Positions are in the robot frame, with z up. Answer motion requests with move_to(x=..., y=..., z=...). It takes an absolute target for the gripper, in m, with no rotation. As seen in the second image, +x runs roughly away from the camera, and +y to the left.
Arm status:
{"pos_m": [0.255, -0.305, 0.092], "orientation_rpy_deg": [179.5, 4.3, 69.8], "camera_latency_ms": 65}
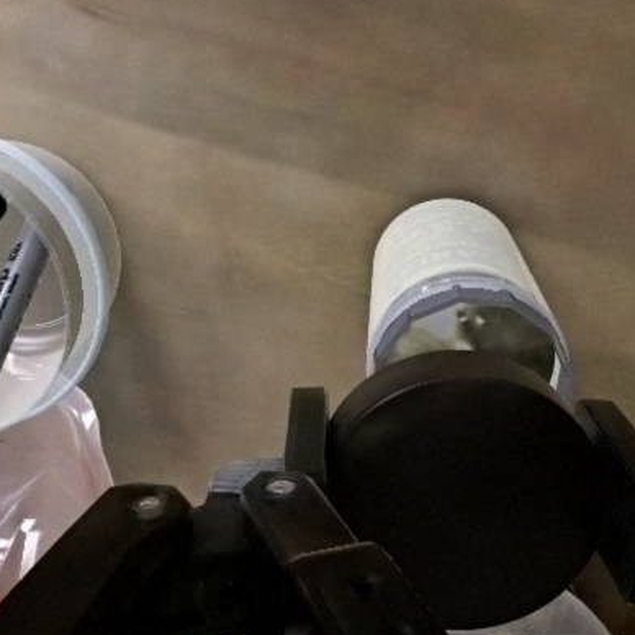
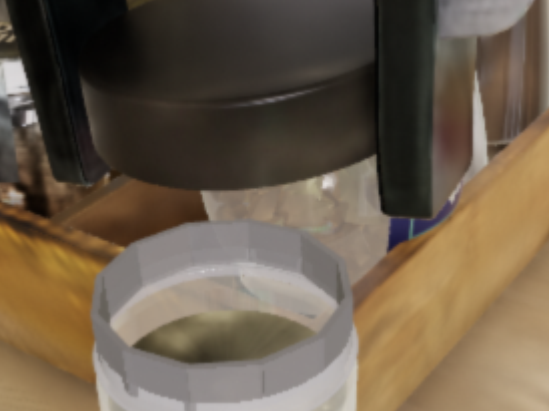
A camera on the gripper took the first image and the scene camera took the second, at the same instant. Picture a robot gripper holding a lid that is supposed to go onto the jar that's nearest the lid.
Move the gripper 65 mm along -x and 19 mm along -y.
move_to(x=0.190, y=-0.324, z=0.092)
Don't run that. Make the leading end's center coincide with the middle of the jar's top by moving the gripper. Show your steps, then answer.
Now at [0.255, -0.305, 0.092]
Move by [-0.001, 0.008, -0.032]
x: 0.255 - 0.001 = 0.254
y: -0.305 + 0.008 = -0.297
z: 0.092 - 0.032 = 0.060
=> move_to(x=0.254, y=-0.297, z=0.060)
